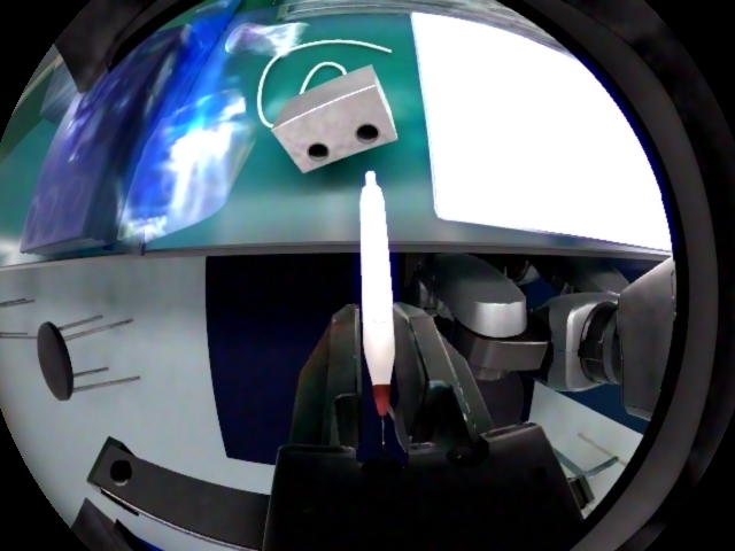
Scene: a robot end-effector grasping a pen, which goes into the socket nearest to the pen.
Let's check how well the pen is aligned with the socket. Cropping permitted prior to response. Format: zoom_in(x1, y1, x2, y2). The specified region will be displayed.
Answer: zoom_in(270, 60, 440, 230)
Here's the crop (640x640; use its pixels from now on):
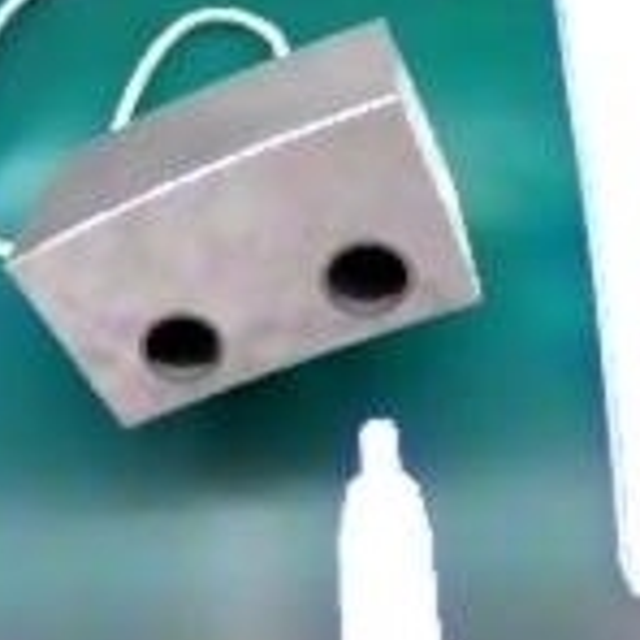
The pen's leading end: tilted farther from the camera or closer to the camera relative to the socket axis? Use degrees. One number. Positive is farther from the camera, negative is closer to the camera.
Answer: -2
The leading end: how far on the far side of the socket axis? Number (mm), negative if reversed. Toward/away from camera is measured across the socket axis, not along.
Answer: 5.7
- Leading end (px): (378, 432)
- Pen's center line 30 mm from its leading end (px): (386, 582)
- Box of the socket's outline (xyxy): [327, 244, 407, 311]
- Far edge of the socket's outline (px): (369, 311)
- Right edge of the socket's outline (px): (407, 276)
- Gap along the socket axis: 37.3 mm
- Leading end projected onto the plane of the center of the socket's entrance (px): (370, 306)
